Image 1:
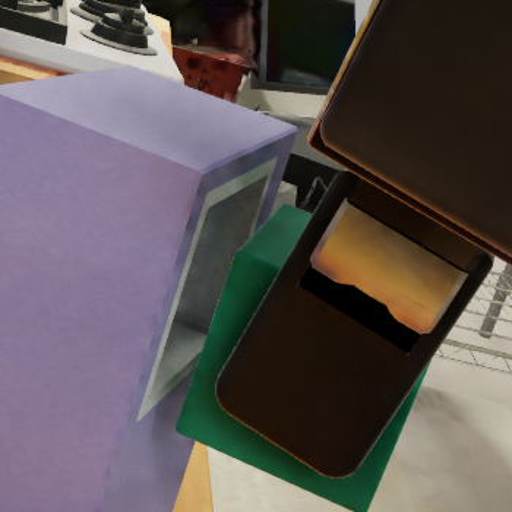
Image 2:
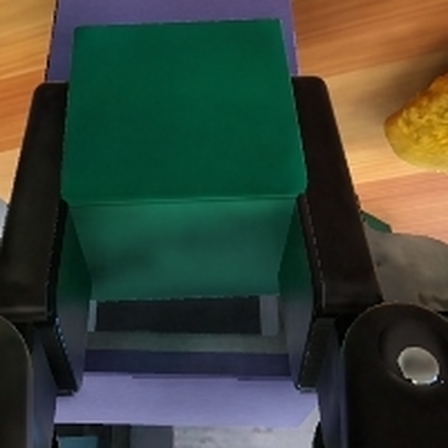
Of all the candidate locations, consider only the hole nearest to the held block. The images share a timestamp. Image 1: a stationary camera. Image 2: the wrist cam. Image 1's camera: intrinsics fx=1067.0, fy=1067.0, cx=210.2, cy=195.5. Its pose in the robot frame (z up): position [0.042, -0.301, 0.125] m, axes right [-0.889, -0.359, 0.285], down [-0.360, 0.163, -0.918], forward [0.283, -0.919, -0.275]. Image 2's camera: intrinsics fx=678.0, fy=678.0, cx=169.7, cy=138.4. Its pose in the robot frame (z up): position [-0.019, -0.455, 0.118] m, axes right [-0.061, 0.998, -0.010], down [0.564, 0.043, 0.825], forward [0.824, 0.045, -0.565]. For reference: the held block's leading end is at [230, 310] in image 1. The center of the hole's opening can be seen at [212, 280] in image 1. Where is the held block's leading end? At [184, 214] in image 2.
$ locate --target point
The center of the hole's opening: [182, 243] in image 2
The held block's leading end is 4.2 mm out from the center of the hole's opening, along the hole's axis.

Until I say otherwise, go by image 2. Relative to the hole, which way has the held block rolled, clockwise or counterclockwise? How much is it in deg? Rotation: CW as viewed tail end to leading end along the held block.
2° counterclockwise
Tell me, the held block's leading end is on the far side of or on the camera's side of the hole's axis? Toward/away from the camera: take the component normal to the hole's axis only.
Far side
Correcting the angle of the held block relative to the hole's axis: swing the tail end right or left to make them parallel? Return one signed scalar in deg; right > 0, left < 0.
+3
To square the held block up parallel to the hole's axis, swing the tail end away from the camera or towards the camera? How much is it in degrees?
1° towards
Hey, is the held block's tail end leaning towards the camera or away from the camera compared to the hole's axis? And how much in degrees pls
1° away
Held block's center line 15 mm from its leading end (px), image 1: [323, 349]
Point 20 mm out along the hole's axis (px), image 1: [335, 331]
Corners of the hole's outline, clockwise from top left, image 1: [207, 208], [268, 174], [215, 338], [148, 400]
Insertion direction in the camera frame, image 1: [-0.90, -0.35, 0.25]
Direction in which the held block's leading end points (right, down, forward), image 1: [-0.91, -0.37, 0.19]
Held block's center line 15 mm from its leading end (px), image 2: [182, 162]
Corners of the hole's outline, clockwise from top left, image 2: [98, 165], [266, 169], [279, 335], [83, 331]
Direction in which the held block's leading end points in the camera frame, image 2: [0.03, 0.58, 0.81]
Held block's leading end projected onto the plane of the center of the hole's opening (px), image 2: [183, 226]
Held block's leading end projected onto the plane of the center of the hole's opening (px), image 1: [205, 299]
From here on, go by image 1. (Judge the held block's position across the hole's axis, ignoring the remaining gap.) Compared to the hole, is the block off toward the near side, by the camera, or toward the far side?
Toward the far side, 1.1 mm.
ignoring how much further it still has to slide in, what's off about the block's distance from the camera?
it's too far
